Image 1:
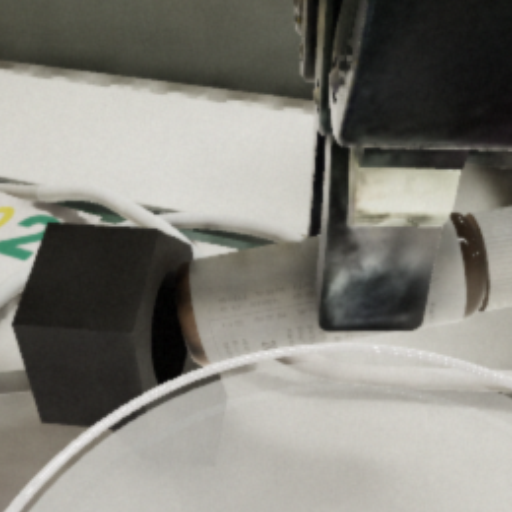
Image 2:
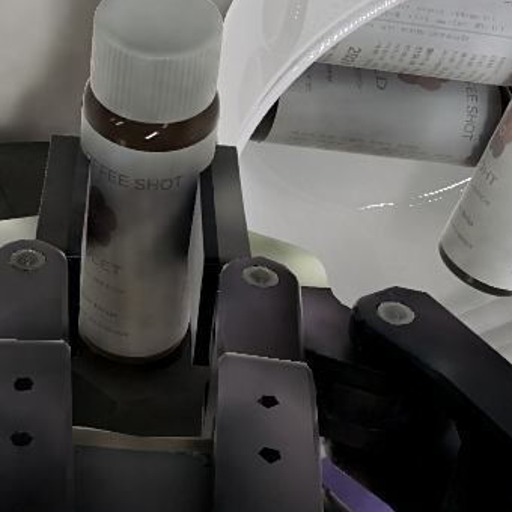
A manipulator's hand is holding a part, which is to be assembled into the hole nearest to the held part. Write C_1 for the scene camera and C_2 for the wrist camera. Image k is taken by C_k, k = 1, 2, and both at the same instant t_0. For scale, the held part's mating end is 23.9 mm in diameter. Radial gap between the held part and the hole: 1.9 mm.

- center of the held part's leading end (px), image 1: (187, 315)
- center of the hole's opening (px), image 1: (172, 331)
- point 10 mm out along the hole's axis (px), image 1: (215, 334)
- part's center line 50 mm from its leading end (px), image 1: (409, 274)
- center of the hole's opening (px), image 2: (128, 322)
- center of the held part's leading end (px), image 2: (131, 321)
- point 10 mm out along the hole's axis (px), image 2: (140, 287)
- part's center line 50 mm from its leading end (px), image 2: (148, 144)
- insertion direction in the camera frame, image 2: [-0.25, 0.80, 0.55]
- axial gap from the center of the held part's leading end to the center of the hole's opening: 4.1 mm
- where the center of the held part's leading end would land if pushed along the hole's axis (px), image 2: (126, 335)
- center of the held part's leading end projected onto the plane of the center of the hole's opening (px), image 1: (170, 314)
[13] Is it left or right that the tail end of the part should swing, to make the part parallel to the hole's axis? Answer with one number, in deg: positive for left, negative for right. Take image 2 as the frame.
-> -9
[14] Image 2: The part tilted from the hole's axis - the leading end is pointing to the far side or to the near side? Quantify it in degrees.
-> far side, 12°
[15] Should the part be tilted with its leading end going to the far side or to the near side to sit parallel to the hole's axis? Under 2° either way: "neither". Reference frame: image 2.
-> near side
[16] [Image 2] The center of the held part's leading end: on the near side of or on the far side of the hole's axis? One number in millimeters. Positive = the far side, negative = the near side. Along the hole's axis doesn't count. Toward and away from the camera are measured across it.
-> -4.3
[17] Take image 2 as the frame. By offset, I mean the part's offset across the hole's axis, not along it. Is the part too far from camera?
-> No
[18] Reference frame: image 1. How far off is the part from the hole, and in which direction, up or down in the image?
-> 3.8 mm up
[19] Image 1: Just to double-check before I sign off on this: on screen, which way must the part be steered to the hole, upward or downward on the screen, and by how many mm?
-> Downward, 3.8 mm
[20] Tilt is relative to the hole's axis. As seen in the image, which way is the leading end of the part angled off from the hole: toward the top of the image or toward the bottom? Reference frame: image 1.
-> bottom
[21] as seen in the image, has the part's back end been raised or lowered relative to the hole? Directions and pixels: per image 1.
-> it's been raised.
